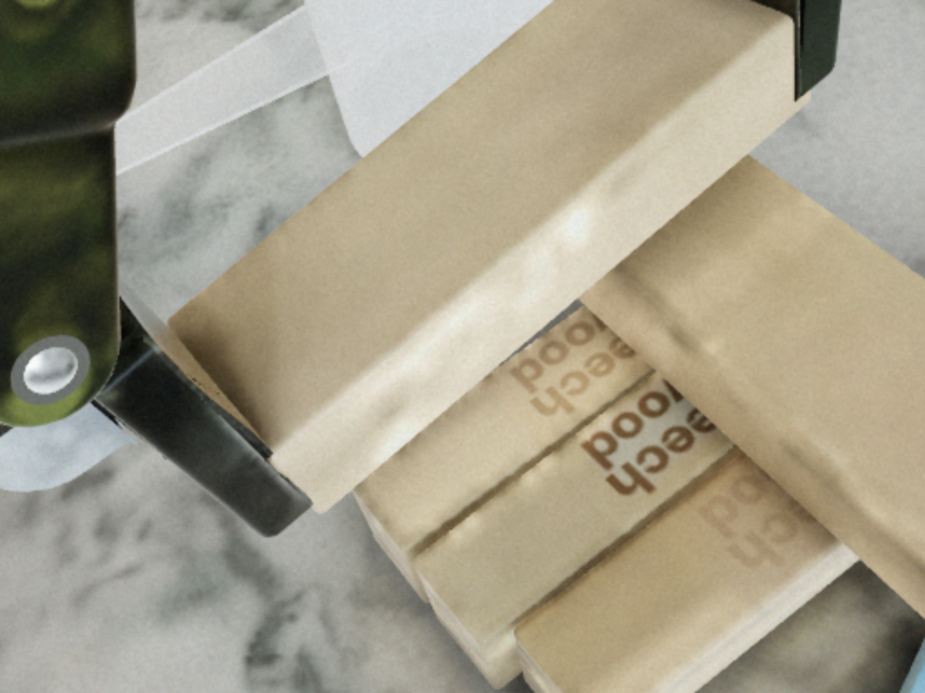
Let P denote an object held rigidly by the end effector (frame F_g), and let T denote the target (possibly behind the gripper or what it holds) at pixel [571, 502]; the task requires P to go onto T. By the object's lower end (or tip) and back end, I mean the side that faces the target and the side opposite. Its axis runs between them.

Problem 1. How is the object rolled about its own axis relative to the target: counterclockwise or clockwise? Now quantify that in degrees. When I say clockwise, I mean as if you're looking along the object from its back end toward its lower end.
1° counterclockwise

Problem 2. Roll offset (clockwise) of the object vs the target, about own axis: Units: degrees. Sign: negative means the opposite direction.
-1

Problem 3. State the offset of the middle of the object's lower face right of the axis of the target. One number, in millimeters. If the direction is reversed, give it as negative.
-6

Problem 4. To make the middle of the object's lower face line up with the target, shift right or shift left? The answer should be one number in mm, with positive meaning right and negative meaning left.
6

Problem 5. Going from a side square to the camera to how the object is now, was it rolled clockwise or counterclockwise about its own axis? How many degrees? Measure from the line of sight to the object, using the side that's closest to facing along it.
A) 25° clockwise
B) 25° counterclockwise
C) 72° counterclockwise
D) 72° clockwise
B

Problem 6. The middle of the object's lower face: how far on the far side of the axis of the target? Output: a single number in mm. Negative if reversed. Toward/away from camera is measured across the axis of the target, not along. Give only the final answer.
24

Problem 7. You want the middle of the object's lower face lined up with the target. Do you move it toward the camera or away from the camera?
toward

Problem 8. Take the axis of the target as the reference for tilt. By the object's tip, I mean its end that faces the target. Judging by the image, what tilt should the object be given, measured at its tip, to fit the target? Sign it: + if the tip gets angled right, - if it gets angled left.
-8°

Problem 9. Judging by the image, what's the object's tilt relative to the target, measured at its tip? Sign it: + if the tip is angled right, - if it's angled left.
8°

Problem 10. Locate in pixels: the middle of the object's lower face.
x=502, y=249

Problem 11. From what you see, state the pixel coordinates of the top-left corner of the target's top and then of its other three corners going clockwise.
x=407, y=557, x=652, y=370, x=738, y=445, x=480, y=648

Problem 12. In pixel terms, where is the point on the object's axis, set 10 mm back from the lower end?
x=483, y=197

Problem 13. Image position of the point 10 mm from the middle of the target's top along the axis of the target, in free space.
x=570, y=469

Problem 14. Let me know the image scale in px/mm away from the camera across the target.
7.2

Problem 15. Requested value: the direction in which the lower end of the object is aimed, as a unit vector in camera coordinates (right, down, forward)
[0.36, 0.50, 0.79]

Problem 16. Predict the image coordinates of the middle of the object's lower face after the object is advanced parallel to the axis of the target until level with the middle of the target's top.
x=515, y=349
